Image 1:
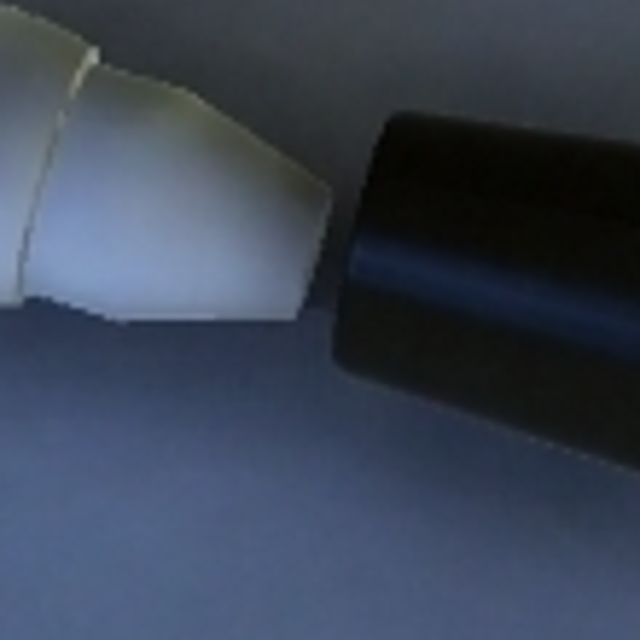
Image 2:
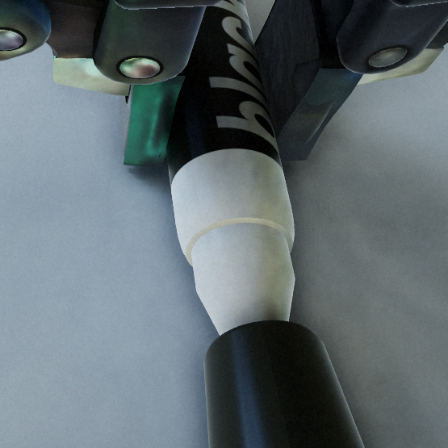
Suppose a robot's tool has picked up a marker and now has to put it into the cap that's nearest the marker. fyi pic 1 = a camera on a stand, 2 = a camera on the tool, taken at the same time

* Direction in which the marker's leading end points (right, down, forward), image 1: [0.95, 0.28, -0.14]
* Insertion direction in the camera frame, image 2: [0.01, 0.65, -0.76]
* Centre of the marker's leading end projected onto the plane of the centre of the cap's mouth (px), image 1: (364, 265)
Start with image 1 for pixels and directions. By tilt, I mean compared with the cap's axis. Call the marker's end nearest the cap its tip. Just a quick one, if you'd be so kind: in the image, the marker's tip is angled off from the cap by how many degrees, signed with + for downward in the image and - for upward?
+3°
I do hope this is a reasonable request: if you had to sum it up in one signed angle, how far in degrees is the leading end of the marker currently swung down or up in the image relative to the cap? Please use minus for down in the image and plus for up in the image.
-3°
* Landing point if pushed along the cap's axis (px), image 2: (260, 364)
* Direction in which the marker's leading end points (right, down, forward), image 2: [0.00, 0.71, -0.70]
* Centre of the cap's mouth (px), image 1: (366, 239)
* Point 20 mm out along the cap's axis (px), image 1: (42, 164)
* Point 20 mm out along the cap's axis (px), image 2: (237, 240)
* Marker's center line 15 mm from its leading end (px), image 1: (74, 182)
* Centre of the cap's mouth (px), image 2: (263, 354)
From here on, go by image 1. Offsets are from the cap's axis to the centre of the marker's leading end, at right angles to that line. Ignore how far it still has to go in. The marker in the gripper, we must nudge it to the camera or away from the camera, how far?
To the camera, 1.9 mm.
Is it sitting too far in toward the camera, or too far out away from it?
Too far out away from it
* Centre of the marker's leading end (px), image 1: (314, 253)
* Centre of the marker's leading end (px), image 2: (256, 345)
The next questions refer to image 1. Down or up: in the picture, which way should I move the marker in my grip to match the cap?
up
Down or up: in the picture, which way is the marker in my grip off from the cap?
down
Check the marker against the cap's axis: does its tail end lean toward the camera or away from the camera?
Toward
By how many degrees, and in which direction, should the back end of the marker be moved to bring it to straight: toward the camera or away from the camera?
3°, away from the camera
